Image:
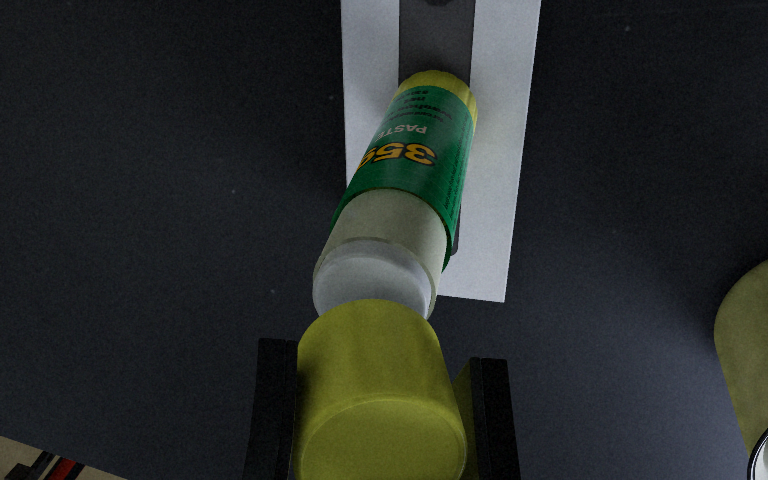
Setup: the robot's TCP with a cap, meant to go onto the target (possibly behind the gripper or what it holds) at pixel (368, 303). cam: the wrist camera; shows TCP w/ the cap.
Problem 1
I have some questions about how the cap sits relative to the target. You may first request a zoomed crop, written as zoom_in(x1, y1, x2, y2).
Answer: zoom_in(160, 170, 470, 480)
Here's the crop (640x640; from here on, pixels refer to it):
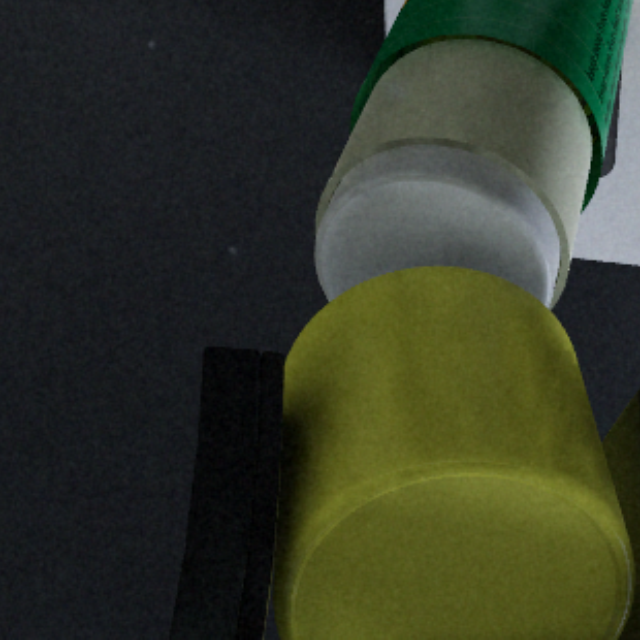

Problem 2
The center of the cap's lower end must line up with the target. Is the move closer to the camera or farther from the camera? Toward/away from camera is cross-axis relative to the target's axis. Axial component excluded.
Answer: closer

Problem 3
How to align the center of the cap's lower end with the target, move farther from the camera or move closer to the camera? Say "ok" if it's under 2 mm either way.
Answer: closer

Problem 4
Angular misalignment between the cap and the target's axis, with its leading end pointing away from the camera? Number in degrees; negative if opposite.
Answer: 11

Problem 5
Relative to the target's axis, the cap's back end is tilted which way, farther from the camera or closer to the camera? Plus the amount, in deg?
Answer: closer, 11 degrees

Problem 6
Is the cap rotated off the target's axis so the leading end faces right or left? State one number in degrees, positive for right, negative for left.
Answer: -14

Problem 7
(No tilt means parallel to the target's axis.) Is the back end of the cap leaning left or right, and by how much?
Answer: Right, 14°

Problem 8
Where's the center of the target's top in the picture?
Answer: x=430, y=276

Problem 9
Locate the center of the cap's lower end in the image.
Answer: x=430, y=394

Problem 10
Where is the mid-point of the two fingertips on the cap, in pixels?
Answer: x=447, y=405

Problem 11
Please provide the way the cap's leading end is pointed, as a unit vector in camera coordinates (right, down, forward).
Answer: [-0.10, -0.43, 0.90]

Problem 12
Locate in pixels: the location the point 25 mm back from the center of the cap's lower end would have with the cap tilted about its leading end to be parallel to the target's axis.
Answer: x=370, y=593

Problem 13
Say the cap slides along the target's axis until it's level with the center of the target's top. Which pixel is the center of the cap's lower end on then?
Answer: x=443, y=352
